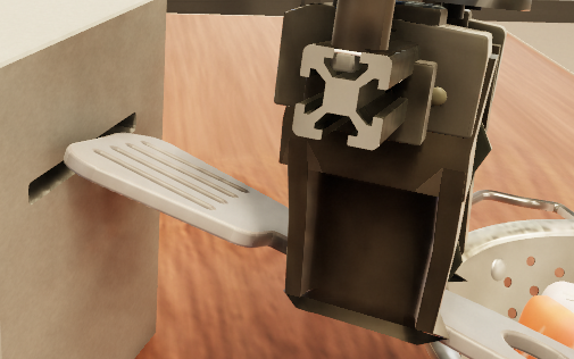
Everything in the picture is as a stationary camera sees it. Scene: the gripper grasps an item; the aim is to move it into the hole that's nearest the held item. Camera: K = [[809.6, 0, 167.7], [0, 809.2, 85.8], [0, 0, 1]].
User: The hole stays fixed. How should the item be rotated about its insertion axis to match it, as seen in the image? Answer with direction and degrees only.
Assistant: counterclockwise 17 degrees
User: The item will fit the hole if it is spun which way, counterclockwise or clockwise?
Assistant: counterclockwise
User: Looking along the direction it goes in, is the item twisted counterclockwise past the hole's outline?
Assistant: No.
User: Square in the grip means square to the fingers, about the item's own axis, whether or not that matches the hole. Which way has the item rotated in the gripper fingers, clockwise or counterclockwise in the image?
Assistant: Clockwise
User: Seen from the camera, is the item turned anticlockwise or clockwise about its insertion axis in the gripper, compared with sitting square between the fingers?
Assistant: Clockwise
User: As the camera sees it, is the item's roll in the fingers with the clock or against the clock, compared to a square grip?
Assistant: with the clock
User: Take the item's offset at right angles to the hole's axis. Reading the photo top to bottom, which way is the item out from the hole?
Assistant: Toward the top
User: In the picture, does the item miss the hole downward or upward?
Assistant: It misses upward in the picture.
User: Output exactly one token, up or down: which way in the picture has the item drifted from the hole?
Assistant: up
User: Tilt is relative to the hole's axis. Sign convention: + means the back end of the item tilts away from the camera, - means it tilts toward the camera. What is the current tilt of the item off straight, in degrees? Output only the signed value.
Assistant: +4
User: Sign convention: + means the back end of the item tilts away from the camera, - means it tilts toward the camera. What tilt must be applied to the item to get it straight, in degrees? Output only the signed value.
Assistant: -4
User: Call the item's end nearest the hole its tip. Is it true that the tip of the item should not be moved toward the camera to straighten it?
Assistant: Yes
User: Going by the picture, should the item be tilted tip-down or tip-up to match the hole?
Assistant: tip-down
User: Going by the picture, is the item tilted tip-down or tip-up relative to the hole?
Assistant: tip-up
